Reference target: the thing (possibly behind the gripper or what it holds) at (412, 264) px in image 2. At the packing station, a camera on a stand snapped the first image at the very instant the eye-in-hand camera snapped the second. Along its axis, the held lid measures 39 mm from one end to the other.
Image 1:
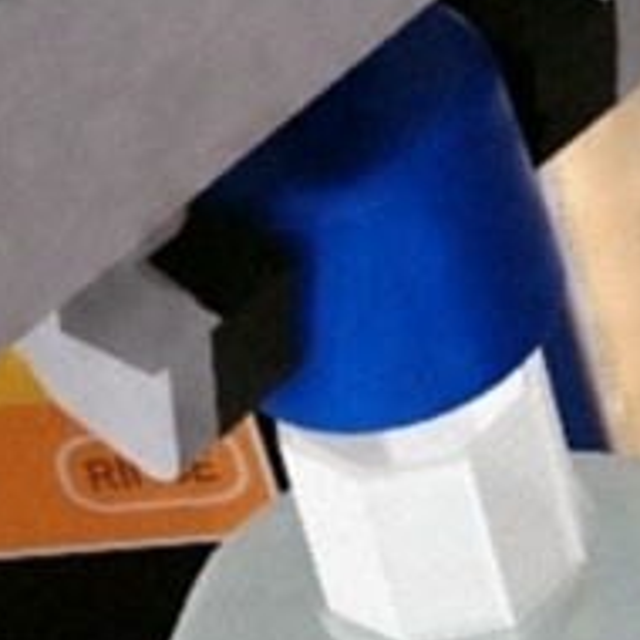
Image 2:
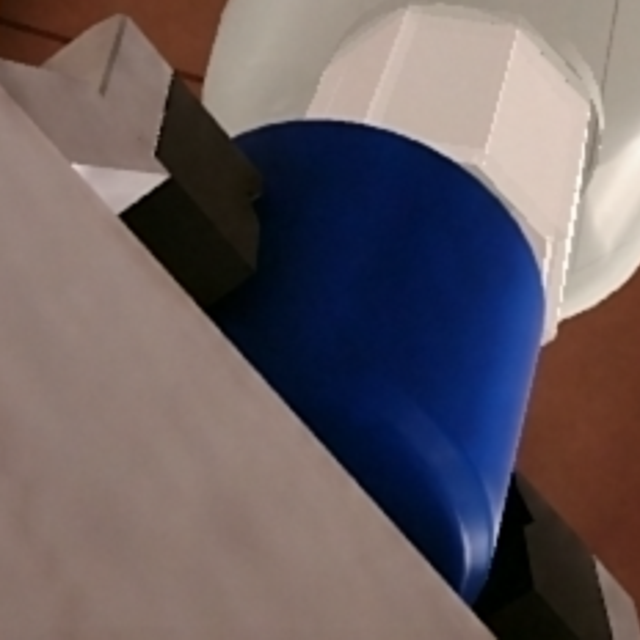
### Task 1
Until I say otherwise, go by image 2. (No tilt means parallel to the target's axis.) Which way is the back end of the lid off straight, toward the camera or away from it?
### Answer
Away from the camera, by 4.2°.
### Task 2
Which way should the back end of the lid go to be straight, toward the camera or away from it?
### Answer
Toward the camera, by 4.2°.
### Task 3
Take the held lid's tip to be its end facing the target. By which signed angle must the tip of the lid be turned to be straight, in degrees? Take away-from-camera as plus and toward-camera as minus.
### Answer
+4.2°
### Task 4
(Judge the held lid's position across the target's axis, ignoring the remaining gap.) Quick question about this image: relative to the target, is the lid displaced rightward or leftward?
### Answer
It's displaced leftward.
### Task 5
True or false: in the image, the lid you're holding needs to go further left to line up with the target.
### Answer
False
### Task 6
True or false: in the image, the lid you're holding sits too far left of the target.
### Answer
True
